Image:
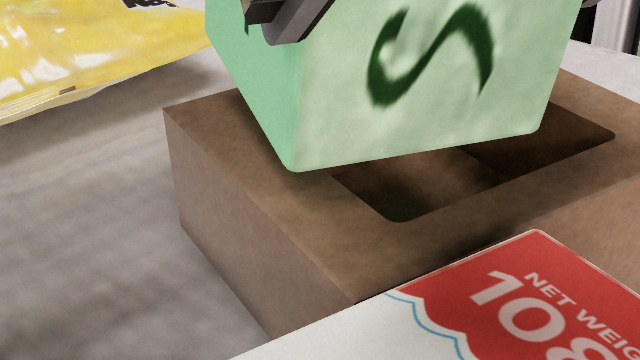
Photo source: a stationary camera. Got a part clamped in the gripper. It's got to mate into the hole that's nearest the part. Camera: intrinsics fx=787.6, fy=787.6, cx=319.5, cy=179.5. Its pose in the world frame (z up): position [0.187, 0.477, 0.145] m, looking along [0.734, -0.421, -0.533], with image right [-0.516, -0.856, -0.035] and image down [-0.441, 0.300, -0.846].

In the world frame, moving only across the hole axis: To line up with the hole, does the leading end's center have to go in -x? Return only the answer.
Yes
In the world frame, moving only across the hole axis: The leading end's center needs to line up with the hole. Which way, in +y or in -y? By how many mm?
-y, 10 mm
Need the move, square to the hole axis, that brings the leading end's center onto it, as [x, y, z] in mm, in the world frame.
[-16.0, -9.6, 0.0]
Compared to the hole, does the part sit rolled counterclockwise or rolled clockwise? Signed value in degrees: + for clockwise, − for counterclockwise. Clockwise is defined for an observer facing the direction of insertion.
9
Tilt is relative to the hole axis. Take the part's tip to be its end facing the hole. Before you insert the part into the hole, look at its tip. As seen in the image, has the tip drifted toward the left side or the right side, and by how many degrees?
The left side, 8 degrees
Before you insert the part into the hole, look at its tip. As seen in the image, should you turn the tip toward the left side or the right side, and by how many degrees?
The right side, 8 degrees
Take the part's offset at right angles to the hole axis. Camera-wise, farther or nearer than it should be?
Farther
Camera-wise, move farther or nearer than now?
Nearer
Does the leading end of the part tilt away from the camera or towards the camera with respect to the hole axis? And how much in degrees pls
Away, 7°
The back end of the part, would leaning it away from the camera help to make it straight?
Yes
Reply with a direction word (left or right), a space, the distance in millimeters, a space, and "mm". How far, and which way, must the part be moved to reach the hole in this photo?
right 17 mm
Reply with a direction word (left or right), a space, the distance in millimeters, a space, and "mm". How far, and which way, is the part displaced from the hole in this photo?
left 17 mm
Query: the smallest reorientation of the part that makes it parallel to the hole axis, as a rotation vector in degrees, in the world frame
[-3, 10, 0]
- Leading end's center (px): (362, 81)
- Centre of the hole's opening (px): (424, 122)
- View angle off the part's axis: 58°
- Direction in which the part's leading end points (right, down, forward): [-0.10, 0.77, 0.63]
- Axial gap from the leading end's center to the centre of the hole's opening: 9 mm
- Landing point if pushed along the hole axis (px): (363, 109)
